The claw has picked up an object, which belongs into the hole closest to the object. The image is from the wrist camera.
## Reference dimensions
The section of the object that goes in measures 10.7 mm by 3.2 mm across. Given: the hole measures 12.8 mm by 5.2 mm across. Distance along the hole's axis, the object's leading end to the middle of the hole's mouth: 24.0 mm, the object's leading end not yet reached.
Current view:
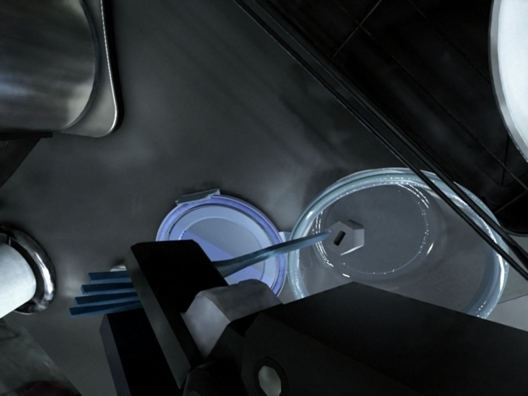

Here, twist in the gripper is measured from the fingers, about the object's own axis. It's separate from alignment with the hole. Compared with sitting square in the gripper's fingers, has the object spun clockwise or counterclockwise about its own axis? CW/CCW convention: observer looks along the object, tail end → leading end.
clockwise

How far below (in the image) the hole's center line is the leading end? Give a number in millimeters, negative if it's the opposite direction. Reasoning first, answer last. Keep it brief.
Leading end at x=327, y=234, hole at x=339, y=238
Gap along the axis ≈ 24.0 mm
Pushed straight in, it lands at x=337, y=233
Its miss has a component of 4.9 px up in the image
Scale that way ≈ 1.24 px/mm
Offset = 4.9 / 1.24 = 4.0 mm
Final answer: -4.0

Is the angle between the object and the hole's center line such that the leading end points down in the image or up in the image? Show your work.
Leading end at x=327, y=234
50 mm back along its center line: x=296, y=242
If it were straight, that would be at x=299, y=237
The difference has a component of 5.1 px down in the image
At about 1.7 px/mm, that's 5.1 / 1.7 = 3.0 mm
Its tail end leans asin(3.0 / 50) = 3° that way, so its leading end points up in the image
Final answer: up

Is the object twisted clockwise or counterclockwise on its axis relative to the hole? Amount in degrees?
clockwise, 17°

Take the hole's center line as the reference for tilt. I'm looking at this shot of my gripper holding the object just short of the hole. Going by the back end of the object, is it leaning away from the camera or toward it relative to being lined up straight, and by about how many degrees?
Away from the camera, 2°

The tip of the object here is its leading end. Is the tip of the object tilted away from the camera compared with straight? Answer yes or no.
no
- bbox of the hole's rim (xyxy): [333, 230, 345, 245]
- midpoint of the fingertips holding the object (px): x=148, y=280
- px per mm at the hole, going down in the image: 1.2
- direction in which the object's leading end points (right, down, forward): [0.56, 0.01, 0.83]
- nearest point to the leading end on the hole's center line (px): x=329, y=239
